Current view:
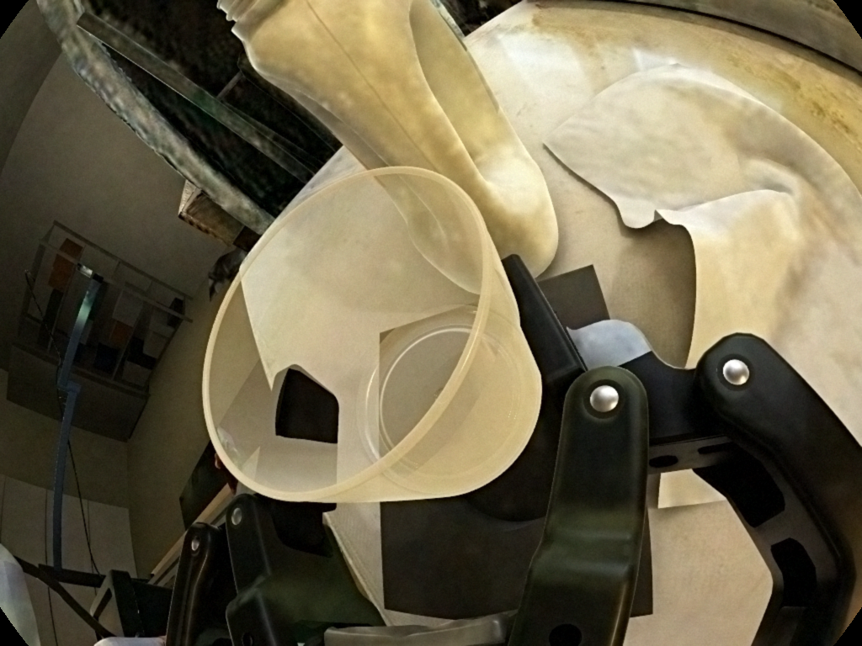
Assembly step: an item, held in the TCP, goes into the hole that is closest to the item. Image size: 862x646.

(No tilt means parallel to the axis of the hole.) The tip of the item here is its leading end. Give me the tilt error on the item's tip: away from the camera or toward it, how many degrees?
Away from the camera, 4°
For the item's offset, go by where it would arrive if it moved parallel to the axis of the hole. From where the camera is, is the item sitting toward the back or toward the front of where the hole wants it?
back
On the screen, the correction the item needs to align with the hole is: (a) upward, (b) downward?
(b) downward
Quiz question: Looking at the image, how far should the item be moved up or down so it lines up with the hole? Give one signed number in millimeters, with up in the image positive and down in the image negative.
-6.0 mm
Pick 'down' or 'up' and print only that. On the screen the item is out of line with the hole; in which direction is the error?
up
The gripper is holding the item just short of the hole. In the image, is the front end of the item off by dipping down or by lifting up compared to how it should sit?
down
